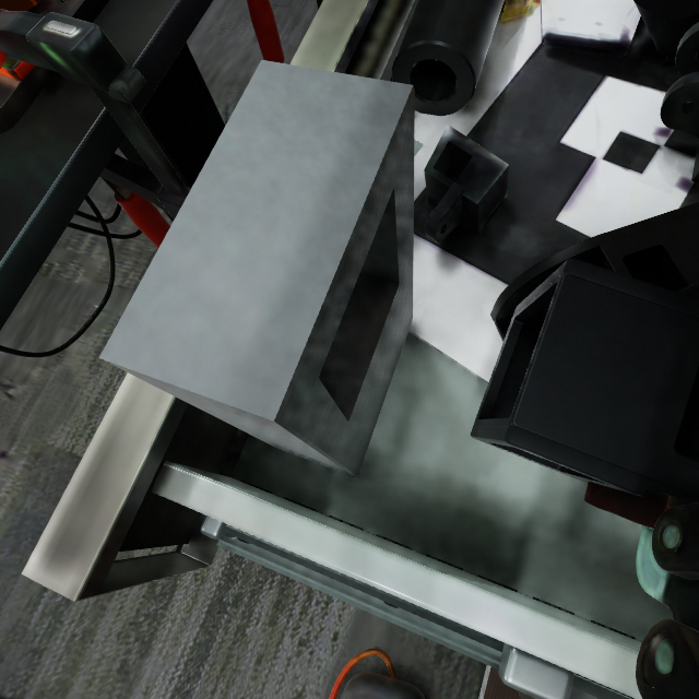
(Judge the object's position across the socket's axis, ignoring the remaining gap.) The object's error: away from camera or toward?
Away from the camera.

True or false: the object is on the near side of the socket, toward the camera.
False

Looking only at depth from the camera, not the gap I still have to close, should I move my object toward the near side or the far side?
Toward the near side.

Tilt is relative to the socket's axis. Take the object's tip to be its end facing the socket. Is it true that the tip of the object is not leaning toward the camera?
No

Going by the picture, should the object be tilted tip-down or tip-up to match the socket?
tip-down
